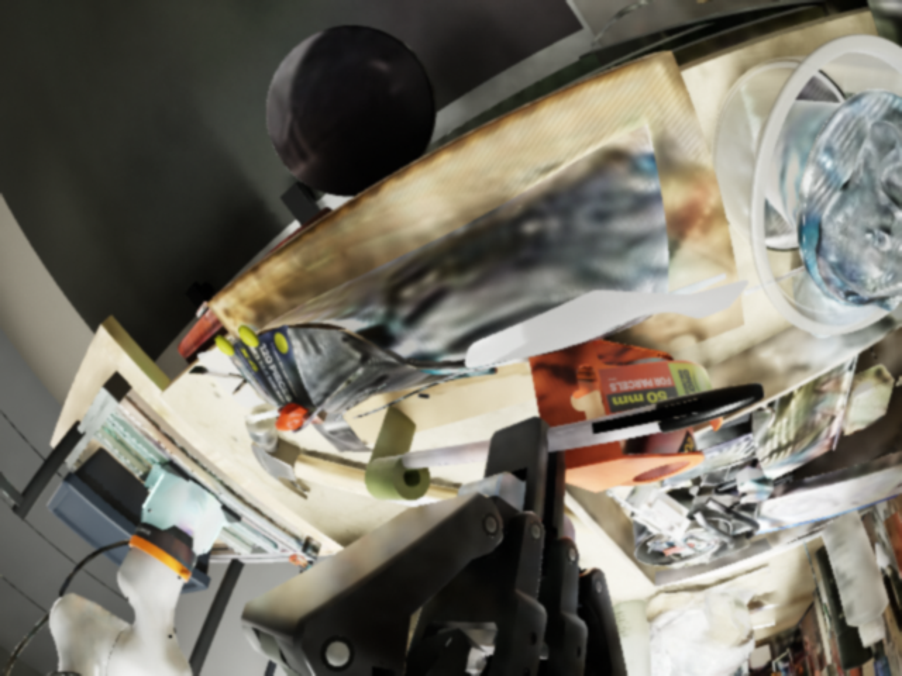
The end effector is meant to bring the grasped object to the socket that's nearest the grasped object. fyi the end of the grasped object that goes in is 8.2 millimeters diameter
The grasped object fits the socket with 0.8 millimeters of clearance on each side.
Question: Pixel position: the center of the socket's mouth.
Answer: (412, 477)

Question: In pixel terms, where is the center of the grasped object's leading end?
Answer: (408, 460)

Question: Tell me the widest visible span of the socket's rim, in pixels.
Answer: 20 px

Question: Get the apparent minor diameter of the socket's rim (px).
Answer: 16 px

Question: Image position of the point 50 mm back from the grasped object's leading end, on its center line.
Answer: (484, 450)

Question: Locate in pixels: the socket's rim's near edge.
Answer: (403, 478)

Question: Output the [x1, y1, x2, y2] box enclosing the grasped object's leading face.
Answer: [401, 452, 415, 468]

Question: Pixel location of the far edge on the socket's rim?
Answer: (420, 476)

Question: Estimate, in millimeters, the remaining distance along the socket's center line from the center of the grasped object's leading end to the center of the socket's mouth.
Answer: 1 mm

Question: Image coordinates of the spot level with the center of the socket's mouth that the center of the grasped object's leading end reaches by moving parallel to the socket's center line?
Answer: (407, 460)

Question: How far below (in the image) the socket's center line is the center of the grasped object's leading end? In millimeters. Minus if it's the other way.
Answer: -8

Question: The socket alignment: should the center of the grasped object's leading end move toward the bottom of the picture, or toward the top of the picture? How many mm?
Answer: Down, 8 mm

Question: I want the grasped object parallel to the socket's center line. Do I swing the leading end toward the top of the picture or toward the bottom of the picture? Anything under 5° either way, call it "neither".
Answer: neither

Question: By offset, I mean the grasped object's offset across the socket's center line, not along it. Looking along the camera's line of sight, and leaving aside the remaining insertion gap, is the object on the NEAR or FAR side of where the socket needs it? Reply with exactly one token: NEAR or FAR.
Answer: NEAR

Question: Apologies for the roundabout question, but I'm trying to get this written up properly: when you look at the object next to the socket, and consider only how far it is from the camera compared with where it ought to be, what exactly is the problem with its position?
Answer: It's too close to the camera

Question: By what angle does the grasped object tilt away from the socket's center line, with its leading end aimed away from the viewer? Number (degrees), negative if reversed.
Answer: -1

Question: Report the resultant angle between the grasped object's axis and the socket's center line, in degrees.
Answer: 1°
